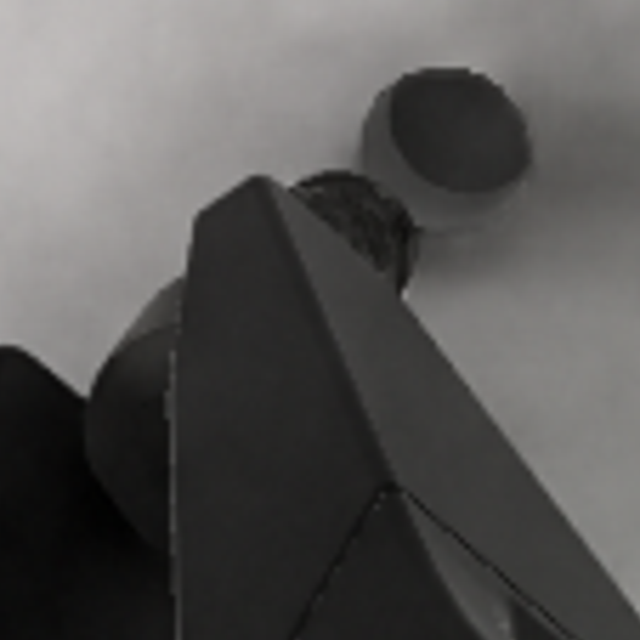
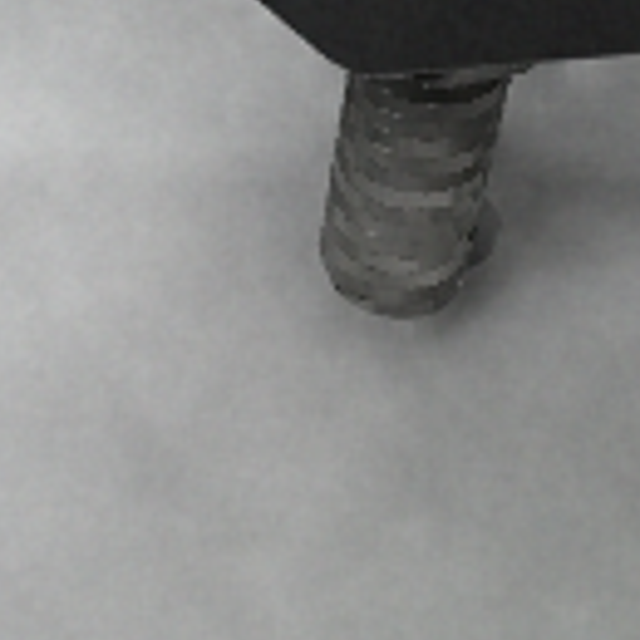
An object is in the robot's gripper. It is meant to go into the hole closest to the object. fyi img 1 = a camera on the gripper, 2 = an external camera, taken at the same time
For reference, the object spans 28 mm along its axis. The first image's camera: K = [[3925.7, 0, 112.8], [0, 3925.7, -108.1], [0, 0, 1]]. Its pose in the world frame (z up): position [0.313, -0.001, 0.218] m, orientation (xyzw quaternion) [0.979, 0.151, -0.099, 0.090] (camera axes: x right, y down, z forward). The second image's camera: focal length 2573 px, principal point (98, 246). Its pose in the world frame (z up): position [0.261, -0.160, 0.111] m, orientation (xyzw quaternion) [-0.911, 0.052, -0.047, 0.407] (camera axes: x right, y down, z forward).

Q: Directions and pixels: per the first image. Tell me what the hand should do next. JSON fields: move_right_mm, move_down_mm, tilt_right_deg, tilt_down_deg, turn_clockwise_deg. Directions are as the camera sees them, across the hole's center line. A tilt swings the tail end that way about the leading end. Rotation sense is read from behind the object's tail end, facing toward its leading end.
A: {"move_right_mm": 5.0, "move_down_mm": -4.7, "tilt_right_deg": 3, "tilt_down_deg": -7, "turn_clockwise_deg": 0}
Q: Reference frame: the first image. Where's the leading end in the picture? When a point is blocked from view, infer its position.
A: (343, 240)
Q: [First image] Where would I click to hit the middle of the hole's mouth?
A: (444, 149)
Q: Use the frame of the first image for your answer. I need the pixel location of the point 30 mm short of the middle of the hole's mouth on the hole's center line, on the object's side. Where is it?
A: (353, 286)
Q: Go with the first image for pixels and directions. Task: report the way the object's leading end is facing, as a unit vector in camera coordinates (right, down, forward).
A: [0.27, -0.26, 0.93]
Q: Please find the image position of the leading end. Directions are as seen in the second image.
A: (391, 262)
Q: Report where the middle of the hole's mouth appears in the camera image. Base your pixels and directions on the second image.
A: (423, 218)
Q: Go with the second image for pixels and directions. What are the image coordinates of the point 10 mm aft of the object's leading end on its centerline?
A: (415, 138)
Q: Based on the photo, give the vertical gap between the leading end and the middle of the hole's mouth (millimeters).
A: 2.2
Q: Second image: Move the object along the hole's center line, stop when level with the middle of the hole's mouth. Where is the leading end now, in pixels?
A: (386, 291)
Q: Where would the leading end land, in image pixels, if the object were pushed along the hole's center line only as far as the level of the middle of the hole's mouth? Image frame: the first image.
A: (350, 230)
